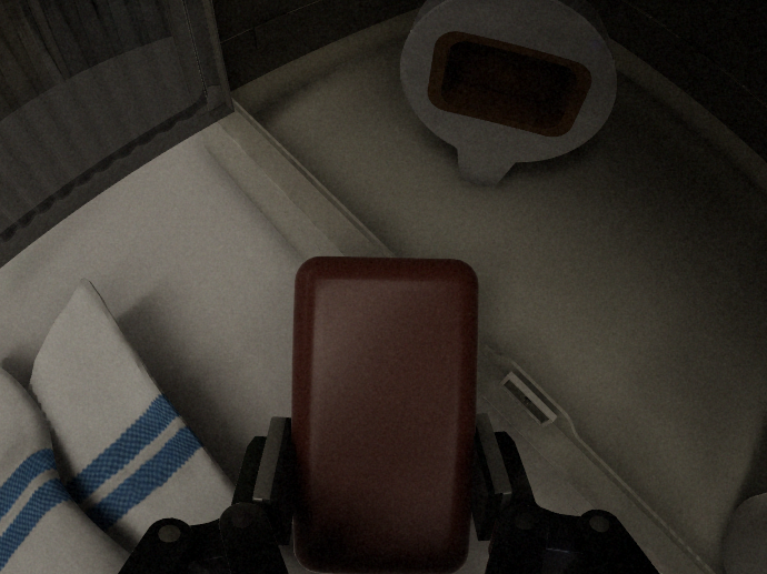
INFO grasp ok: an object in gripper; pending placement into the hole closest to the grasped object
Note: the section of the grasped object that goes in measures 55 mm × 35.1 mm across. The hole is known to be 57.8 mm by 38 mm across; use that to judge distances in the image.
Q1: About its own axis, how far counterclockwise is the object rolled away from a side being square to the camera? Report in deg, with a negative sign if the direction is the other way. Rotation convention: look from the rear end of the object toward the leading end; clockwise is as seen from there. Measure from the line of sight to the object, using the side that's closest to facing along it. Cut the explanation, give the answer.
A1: 1

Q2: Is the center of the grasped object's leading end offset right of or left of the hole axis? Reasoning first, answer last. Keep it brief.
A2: Leading end at (387, 262), hole at (507, 86)
Gap along the axis ≈ 101.1 mm
Pushed straight in, it lands at (440, 73)
Its miss has a component of 67.8 px left
Scale that way ≈ 2.25 px/mm
Offset = 67.8 / 2.25 = 30.1 mm
Answer: Left

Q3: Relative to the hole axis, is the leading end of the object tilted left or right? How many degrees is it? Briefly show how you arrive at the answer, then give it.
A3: Leading end at (387, 262)
50 mm back along its center line: (383, 419)
If it were straight, that would be at (344, 413)
The difference has a component of 34.4 px right
At about 3.39 px/mm, that's 34.4 / 3.39 = 10.1 mm
Its rear end leans asin(10.1 / 50) = 12° that way, so its leading end points left
Answer: Left, 12°

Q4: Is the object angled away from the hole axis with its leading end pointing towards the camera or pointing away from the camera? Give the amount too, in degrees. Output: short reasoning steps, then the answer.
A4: If it were straight, the object would be seen about 60° from end-on
It's seen about 82° from end-on
Its rear end leans 82 - 60 = 22° away from the camera, so its leading end points towards the camera
Answer: Towards, 22°

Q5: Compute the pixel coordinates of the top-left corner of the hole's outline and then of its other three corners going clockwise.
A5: (450, 37), (582, 71), (556, 132), (438, 103)

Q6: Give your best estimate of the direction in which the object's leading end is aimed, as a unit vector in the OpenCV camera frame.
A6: [0.02, -0.99, 0.12]
